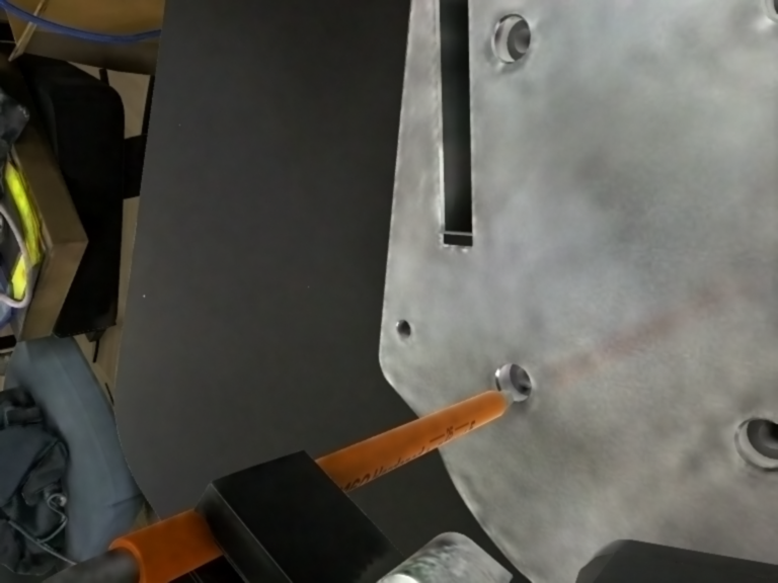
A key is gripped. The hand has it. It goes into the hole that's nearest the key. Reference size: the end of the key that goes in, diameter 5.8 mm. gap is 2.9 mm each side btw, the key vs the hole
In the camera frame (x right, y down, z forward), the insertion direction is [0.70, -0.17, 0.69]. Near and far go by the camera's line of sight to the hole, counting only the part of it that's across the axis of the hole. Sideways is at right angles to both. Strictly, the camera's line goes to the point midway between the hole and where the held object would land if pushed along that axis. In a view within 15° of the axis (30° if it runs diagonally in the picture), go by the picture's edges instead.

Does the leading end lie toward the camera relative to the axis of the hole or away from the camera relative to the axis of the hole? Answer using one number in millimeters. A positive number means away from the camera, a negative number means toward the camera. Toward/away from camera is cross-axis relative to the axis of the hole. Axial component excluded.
+1.8

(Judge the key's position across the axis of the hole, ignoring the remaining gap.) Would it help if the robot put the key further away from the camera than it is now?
No

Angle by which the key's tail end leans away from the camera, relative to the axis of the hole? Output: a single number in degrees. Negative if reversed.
-18

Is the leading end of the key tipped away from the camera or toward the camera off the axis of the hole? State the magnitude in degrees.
18° away
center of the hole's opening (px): [513, 383]
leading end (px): [507, 397]
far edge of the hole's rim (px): [499, 389]
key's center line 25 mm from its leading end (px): [475, 411]
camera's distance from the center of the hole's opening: 21.8 cm
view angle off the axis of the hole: 39°
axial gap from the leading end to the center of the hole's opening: 3.3 mm
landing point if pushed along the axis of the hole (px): [513, 394]
